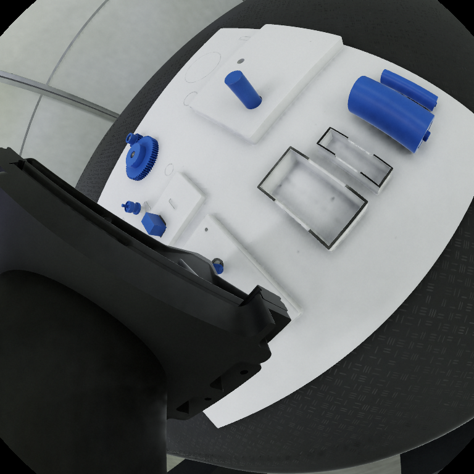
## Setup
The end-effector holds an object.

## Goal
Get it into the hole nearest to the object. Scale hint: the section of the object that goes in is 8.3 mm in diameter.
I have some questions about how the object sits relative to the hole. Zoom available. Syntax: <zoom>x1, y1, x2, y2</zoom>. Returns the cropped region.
<zoom>170, 230, 270, 330</zoom>
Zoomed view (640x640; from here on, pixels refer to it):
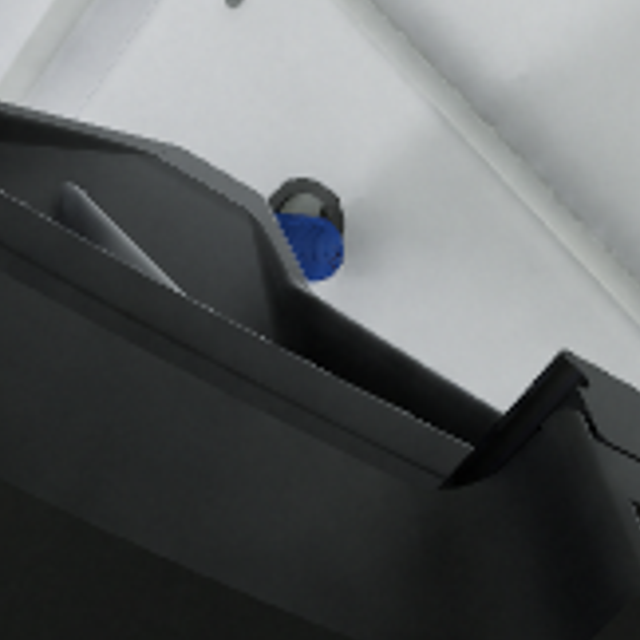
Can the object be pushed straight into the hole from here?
Not yet. Swing the object's rear end 3° toward the bottom of the picture, pivoting on its leading end. Move the object 3 mm toward the top of the picture and 4 mm away from the viewer. Then slide it straight in.
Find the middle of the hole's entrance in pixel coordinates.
(301, 228)
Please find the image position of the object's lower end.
(315, 249)
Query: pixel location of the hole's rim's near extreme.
(330, 226)
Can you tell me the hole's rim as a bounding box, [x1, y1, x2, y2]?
[273, 193, 330, 262]
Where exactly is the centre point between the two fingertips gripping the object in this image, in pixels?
(174, 228)
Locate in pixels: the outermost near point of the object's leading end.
(344, 248)
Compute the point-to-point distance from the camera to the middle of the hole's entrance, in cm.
17.2 cm
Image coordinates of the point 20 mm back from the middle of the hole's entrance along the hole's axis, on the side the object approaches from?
(200, 230)
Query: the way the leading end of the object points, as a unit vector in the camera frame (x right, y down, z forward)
[0.47, 0.15, 0.87]
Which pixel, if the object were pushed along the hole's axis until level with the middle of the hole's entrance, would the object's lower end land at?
(329, 248)
